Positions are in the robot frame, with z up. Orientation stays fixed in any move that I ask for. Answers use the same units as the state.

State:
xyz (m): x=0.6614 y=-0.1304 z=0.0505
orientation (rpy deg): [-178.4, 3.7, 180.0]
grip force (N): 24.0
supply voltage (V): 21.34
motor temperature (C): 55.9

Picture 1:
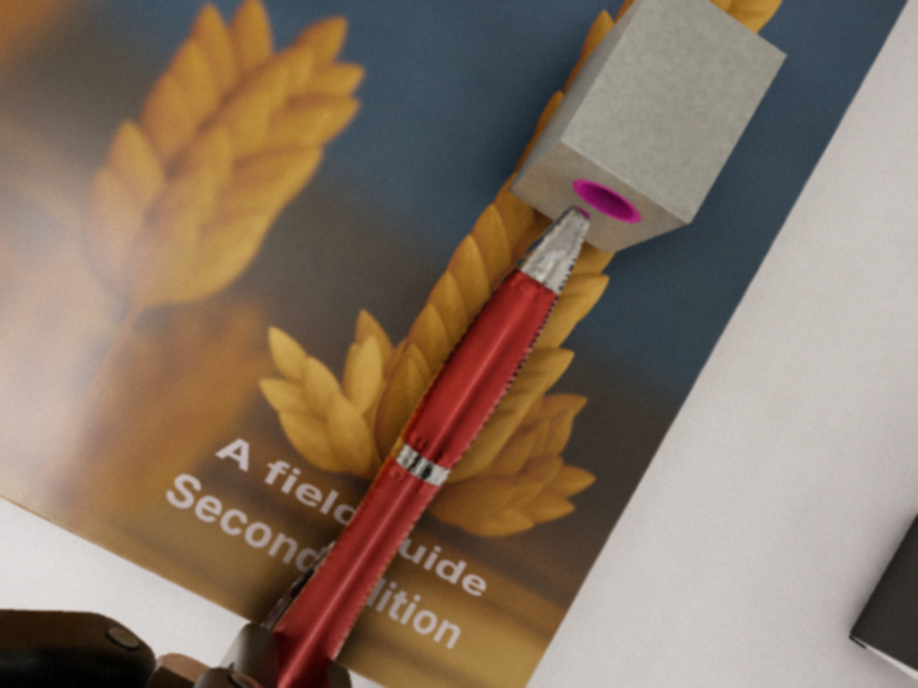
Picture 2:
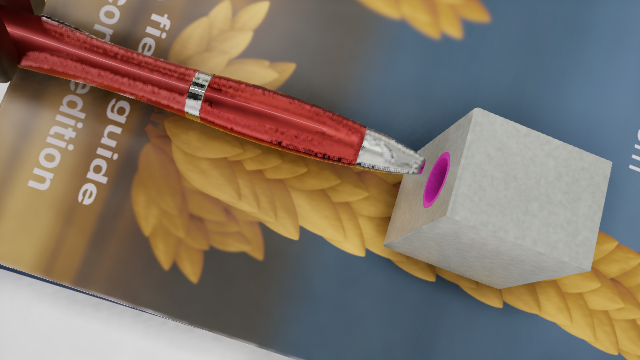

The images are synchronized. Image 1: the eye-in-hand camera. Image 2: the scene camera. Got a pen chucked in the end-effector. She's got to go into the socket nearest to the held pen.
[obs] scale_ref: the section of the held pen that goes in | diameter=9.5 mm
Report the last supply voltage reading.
21.34 V
